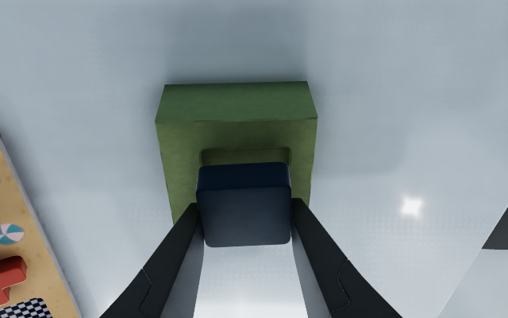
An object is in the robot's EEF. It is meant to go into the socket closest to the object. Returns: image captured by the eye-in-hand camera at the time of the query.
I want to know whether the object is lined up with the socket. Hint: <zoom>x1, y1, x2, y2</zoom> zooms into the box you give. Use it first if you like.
<zoom>180, 50, 380, 250</zoom>
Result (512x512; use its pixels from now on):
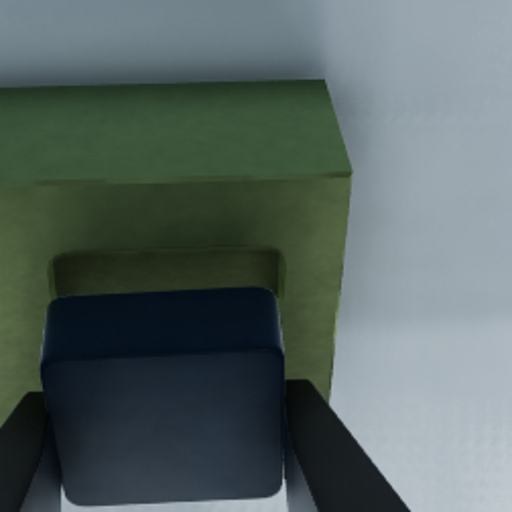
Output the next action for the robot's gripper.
Tilt the object's rear end 4 degrees nearer to the camera, pivoting on its leading end. Roll it 2 degrees clockwise, as seen from its rear end. Then push it straight in.
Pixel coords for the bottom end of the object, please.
[167, 370]
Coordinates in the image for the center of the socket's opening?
[168, 341]
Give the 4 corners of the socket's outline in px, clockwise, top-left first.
[44, 252], [287, 245], [277, 418], [64, 425]
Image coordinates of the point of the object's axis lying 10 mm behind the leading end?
[167, 423]
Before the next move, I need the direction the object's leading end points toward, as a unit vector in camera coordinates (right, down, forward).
[-0.02, -0.66, 0.75]
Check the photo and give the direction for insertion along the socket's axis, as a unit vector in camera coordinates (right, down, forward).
[-0.04, -0.61, 0.79]
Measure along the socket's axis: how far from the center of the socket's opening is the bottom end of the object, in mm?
6.1 mm
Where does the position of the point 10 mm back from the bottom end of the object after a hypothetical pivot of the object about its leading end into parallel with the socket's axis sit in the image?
[169, 420]
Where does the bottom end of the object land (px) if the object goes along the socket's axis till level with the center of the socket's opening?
[166, 342]
